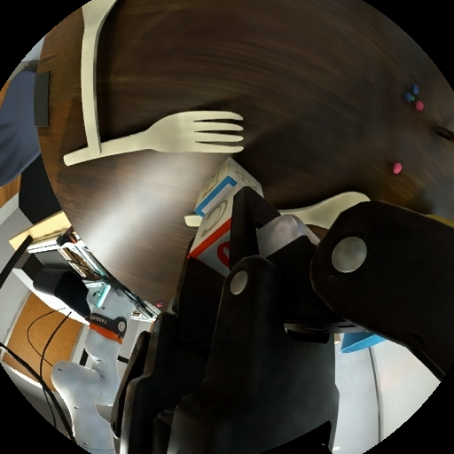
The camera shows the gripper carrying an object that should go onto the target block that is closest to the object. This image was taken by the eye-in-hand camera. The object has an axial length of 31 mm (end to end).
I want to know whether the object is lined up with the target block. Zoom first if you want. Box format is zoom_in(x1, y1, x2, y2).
zoom_in(130, 110, 320, 300)
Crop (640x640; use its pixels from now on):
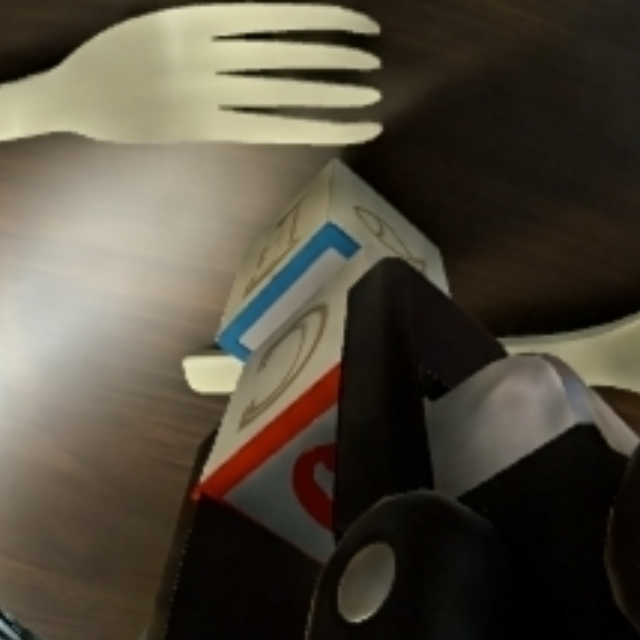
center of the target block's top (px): (335, 340)
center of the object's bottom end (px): (374, 362)
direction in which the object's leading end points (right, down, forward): [0.13, -0.59, 0.80]

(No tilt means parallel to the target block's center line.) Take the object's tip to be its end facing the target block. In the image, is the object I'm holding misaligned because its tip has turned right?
Yes
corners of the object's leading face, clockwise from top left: (244, 358), (369, 238), (507, 368), (377, 461)

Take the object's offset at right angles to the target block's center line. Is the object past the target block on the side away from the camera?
Yes

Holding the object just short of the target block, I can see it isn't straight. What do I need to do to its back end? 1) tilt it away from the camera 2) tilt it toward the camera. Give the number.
1
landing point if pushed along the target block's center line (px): (374, 349)
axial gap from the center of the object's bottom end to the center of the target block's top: 3.4 mm

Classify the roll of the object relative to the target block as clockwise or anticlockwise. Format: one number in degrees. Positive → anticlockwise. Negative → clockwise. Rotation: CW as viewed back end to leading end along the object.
0
